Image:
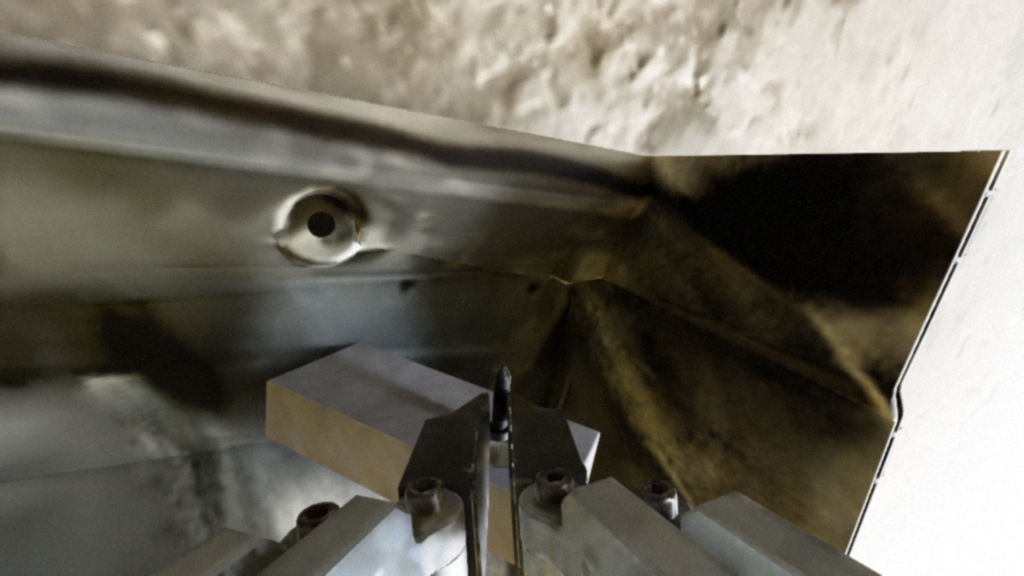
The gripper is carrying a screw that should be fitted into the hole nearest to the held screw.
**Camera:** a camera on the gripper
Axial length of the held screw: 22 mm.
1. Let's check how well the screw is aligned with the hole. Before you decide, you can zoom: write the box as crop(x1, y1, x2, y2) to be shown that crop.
crop(430, 350, 590, 510)
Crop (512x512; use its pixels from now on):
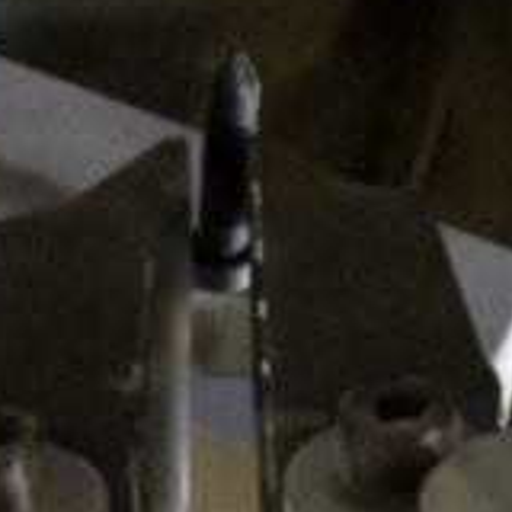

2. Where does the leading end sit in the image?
(219, 271)

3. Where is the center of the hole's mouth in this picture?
(219, 328)

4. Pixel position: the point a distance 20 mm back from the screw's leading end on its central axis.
(233, 71)

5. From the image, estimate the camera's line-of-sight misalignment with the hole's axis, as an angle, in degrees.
54°

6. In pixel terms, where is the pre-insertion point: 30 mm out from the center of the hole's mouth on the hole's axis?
(278, 13)

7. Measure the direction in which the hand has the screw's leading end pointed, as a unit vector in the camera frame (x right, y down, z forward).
[-0.07, 0.96, 0.28]

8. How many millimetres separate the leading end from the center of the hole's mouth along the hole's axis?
1.2 mm

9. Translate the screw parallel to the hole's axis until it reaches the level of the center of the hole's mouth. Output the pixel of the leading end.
(217, 282)

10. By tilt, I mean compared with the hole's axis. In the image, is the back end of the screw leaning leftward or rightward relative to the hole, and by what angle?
Leftward, 6°

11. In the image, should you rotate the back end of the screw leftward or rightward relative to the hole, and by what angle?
Rightward, 6°

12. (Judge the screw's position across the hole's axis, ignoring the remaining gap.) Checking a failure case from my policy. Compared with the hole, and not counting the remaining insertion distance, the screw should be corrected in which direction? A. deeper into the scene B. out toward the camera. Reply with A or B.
B

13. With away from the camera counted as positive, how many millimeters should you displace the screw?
-6.6 mm

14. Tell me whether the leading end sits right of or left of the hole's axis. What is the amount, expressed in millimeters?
Left, 1.0 mm

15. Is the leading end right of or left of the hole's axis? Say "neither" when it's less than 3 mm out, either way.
neither

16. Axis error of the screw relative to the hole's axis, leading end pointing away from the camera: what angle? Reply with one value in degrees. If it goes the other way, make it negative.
1

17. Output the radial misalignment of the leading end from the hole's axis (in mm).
6.7 mm
